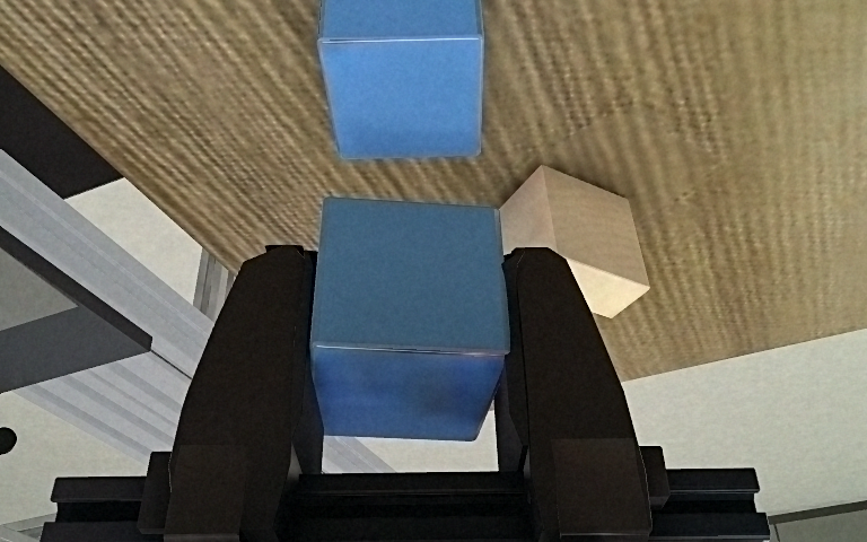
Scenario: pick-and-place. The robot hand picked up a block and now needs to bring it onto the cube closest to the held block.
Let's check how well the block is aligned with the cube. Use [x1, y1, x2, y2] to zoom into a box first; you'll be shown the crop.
[200, 0, 720, 520]
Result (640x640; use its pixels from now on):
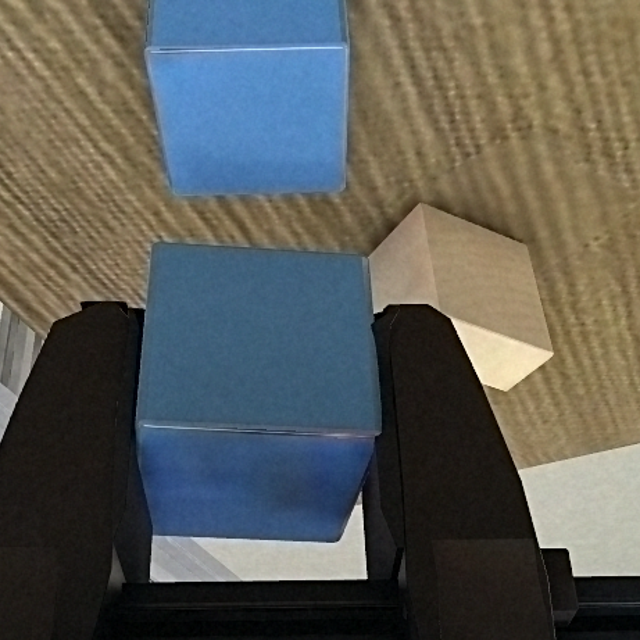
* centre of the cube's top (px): [251, 127]
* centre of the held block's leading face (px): [251, 312]
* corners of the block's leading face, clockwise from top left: [150, 237], [369, 252], [336, 375], [147, 364]
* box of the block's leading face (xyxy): [147, 237, 369, 375]
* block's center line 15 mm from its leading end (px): [251, 397]
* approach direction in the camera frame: [-0.03, -0.81, 0.59]
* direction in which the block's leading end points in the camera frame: [-0.01, -0.79, 0.61]
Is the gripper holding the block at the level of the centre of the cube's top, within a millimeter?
no
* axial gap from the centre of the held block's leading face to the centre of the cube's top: 27 mm
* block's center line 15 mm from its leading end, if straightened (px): [252, 398]
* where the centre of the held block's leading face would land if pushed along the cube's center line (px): [250, 180]
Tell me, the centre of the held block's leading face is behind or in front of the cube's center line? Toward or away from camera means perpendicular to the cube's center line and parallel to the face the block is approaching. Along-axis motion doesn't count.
behind
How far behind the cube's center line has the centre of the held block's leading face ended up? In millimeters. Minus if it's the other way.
11
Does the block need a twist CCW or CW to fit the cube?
It needs an 8° twist CCW.
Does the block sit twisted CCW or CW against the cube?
It sits twisted 8° CW.
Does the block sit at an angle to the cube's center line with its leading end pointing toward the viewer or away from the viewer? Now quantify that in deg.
away, 1°
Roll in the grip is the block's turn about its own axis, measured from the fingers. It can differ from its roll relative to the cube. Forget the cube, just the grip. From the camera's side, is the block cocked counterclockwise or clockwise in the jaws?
clockwise
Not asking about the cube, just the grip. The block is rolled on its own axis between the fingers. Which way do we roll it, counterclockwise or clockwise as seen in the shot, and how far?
Counterclockwise, 7°
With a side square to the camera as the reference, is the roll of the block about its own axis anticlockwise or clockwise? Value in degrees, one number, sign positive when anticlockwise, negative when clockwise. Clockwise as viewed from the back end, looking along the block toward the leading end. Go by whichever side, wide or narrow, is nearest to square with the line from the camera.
-5
